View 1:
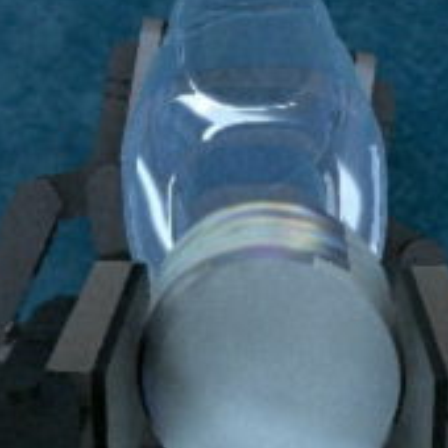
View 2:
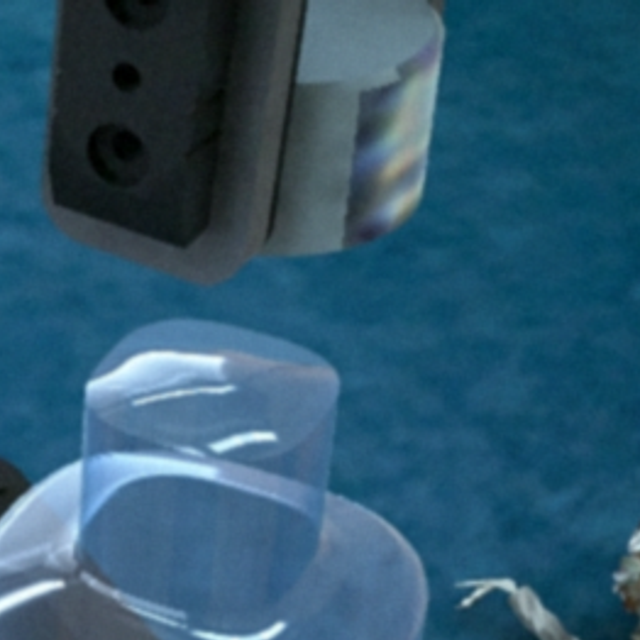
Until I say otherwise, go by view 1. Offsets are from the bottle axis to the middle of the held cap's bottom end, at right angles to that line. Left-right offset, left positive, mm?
-2 mm
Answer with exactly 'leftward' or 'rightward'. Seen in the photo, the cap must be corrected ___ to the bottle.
leftward
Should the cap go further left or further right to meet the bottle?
left
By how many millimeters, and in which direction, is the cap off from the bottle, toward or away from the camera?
4 mm toward the camera
